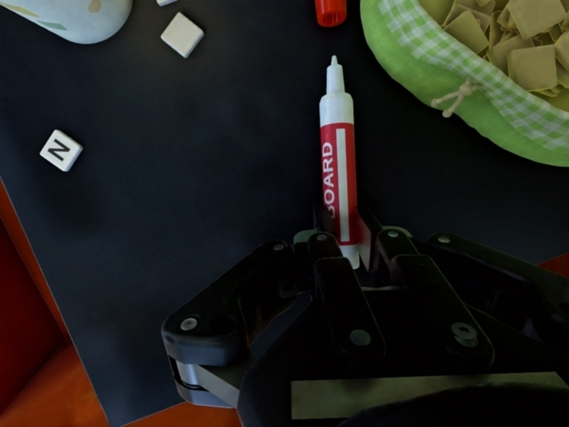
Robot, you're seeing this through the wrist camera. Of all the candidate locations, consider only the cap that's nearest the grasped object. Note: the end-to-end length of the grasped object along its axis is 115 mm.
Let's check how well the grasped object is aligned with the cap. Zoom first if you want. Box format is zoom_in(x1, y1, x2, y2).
zoom_in(260, 0, 420, 160)
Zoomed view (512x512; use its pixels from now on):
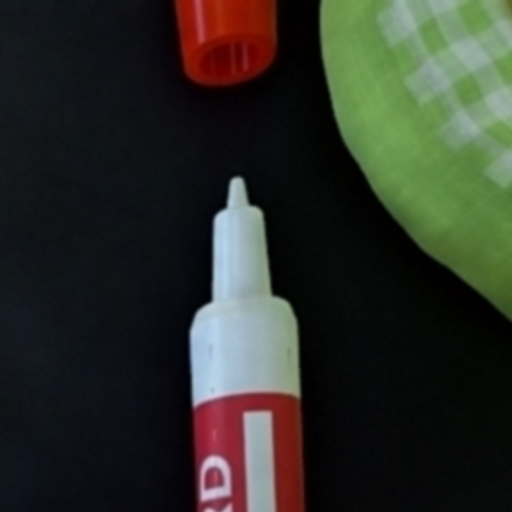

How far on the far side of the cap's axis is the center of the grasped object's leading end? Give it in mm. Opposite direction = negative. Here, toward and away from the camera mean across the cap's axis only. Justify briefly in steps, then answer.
Leading end at (236, 179), cap at (229, 60)
Gap along the axis ≈ 24.2 mm
Pushed straight in, it lands at (226, 31)
Its miss has a component of 29.3 px to the near side
Scale that way ≈ 3.35 px/mm
Offset = 29.3 / 3.35 = 8.7 mm
=> -8.7

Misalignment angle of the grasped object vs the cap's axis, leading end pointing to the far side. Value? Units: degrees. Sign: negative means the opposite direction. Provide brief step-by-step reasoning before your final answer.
Leading end at (236, 179)
50 mm back along its center line: (249, 476)
If it were straight, that would be at (258, 476)
The difference has a component of 1.1 px to the near side
At about 0.85 px/mm, that's 1.1 / 0.85 = 1.3 mm
Its rear end leans asin(1.3 / 50) = 1° that way, so its leading end points to the far side
=> 1

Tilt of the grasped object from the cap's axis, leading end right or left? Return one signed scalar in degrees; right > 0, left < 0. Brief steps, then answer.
Leading end at (236, 179)
50 mm back along its center line: (249, 476)
If it were straight, that would be at (258, 476)
The difference has a component of 9.0 px left
At about 5.97 px/mm, that's 9.0 / 5.97 = 1.5 mm
Its rear end leans asin(1.5 / 50) = 2° that way, so its leading end points right
=> 2

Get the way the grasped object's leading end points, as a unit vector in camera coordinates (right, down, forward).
[-0.05, -1.00, -0.03]

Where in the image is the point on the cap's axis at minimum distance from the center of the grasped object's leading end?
(239, 200)
